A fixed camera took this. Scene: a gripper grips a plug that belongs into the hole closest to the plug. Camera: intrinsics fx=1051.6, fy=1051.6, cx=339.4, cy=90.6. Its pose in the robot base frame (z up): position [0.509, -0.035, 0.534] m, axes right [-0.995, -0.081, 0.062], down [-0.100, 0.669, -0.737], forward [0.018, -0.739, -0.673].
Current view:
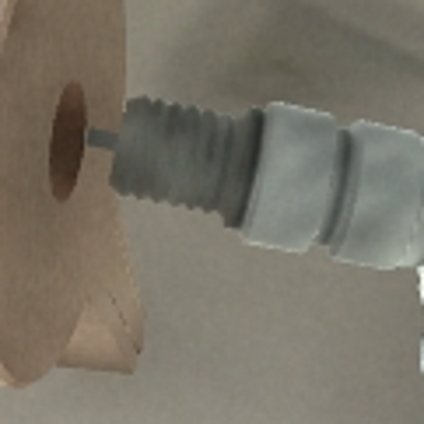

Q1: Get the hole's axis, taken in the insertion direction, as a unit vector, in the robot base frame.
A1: [1.00, 0.00, 0.00]
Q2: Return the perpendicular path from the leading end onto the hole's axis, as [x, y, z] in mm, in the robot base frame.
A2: [0.0, 2.2, 1.1]
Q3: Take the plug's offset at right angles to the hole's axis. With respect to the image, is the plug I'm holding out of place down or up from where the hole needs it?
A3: up
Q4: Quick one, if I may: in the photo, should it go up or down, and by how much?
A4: Down, 0.9 mm
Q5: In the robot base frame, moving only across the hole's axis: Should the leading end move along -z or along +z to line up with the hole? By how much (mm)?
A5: +z, 1.1 mm
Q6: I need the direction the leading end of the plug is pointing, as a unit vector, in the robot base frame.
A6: [0.97, 0.07, 0.22]
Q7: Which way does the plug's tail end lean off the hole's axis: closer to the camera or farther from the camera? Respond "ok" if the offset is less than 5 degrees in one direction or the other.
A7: farther
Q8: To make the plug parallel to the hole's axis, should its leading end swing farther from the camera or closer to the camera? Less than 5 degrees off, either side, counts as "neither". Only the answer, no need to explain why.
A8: farther
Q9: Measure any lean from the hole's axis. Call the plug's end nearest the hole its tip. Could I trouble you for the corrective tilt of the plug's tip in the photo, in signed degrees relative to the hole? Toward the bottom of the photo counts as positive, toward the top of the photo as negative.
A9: +6°
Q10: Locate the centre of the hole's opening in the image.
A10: (68, 141)
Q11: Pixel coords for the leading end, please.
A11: (84, 135)
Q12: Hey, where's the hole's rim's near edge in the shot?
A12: (50, 139)
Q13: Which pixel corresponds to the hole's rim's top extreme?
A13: (76, 78)
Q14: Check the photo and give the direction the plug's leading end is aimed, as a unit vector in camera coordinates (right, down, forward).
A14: [-0.96, -0.21, -0.18]
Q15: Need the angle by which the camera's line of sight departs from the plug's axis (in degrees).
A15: 88 degrees
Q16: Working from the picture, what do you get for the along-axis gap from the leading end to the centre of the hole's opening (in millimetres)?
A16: 1.2 mm
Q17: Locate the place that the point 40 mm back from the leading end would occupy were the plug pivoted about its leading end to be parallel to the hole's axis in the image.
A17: (404, 168)
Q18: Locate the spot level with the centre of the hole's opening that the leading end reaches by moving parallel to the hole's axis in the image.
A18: (74, 134)
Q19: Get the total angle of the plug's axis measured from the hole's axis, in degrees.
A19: 13 degrees
